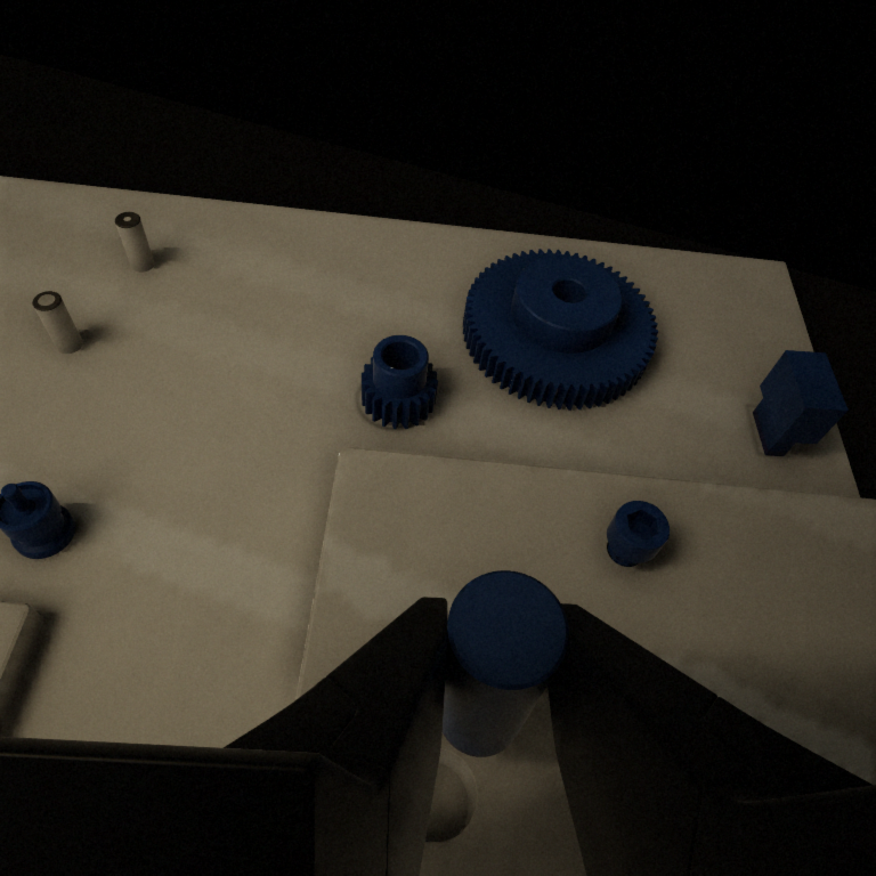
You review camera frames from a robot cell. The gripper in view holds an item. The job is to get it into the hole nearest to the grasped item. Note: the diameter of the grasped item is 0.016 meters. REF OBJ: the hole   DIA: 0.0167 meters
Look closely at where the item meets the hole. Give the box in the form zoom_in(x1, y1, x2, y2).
zoom_in(290, 536, 630, 876)
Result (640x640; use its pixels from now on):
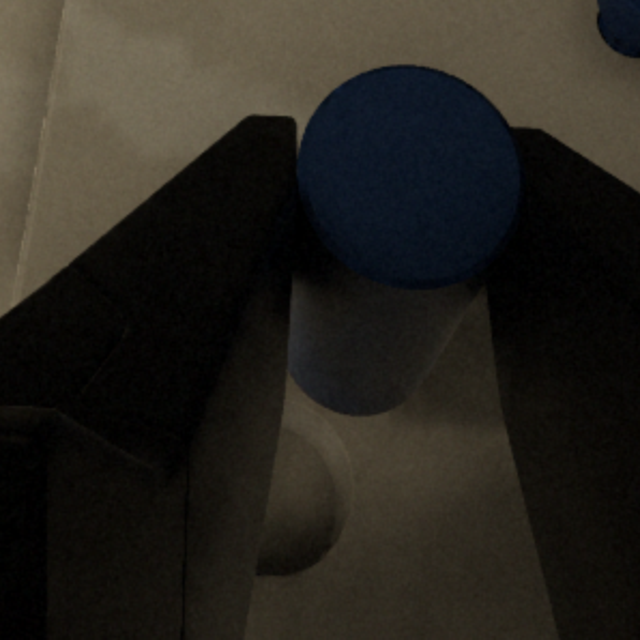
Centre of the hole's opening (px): (273, 485)
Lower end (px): (356, 330)
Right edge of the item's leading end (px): (436, 331)
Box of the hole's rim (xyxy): [194, 400, 351, 575]
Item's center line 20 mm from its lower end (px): (374, 278)
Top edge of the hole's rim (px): (273, 399)
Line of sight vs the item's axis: 13°
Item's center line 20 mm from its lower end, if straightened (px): (386, 275)
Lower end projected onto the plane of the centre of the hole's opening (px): (336, 370)
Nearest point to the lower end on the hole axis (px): (287, 456)
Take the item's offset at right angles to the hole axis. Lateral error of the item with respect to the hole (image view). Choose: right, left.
Right
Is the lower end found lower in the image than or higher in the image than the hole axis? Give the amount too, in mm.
Higher, 11.6 mm
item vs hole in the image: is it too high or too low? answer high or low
high
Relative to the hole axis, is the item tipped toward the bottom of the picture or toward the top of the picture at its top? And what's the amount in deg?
Down, 1°
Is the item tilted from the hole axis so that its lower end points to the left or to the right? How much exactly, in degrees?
Right, 3°
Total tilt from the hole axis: 3°
